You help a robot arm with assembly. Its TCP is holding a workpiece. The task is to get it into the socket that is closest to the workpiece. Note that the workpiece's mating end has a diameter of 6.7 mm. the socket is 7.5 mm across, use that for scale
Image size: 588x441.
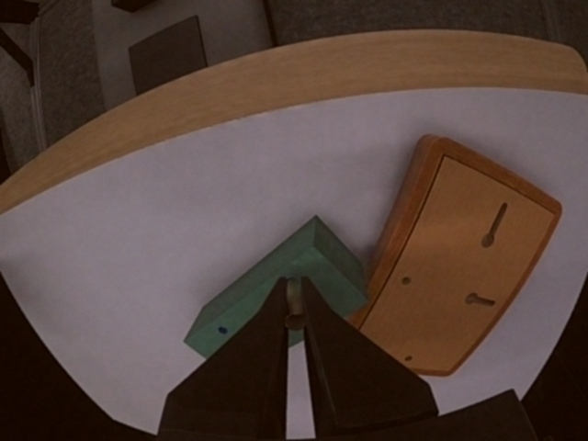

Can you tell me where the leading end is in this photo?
(292, 282)
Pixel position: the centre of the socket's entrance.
(292, 283)
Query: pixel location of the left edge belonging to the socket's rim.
(284, 282)
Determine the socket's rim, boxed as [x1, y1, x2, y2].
[284, 277, 299, 289]
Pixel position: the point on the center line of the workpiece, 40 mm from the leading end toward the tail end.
(295, 321)
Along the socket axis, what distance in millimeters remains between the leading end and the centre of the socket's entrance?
1.7 mm
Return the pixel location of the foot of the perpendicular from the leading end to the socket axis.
(291, 285)
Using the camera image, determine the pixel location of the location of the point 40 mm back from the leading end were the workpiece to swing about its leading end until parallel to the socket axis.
(281, 342)
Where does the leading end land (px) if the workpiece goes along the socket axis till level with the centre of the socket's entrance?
(293, 280)
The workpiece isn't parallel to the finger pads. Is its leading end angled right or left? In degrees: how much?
Left, 0.7°
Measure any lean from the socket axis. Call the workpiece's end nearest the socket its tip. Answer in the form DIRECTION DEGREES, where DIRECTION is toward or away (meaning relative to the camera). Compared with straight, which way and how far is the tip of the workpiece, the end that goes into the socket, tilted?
away 16.1
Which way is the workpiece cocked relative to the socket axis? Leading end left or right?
Left
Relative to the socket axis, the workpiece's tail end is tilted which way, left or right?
Right
